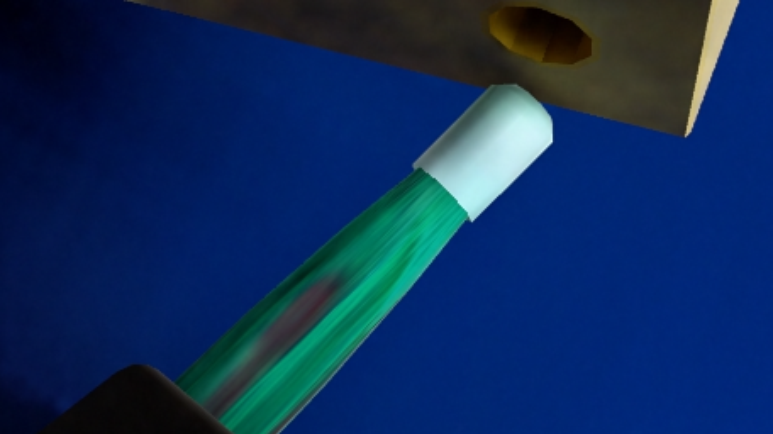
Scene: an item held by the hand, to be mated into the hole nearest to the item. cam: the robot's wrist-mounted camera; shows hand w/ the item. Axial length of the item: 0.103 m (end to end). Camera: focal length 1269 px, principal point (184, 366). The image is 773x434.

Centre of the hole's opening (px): (539, 35)
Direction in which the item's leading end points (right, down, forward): [0.70, -0.70, -0.10]
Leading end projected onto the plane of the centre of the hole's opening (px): (543, 76)
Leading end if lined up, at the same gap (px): (529, 63)
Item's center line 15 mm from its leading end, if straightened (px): (452, 309)
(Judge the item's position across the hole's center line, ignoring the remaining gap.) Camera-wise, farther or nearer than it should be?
Farther
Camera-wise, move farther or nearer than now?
Nearer
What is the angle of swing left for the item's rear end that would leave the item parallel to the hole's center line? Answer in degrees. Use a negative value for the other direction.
-24.2
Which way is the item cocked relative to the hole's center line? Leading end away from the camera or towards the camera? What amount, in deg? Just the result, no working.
10.1 degrees towards
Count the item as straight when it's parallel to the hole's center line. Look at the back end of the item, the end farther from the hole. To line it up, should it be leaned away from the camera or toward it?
Toward it
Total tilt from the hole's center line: 26.1 degrees
